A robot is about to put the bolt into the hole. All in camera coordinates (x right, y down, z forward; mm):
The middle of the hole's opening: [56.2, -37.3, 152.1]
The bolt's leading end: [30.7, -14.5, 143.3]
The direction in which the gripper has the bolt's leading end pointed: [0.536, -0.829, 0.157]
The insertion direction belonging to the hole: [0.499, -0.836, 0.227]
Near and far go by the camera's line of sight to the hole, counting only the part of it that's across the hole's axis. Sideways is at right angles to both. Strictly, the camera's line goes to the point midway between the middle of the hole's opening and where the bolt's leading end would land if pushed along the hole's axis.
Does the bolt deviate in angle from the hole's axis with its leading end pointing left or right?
Right
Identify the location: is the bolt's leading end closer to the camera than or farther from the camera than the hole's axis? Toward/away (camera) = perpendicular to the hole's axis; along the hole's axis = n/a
Closer
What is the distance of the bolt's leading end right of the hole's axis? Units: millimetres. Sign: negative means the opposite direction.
-10
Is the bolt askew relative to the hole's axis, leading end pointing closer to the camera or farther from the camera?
Closer
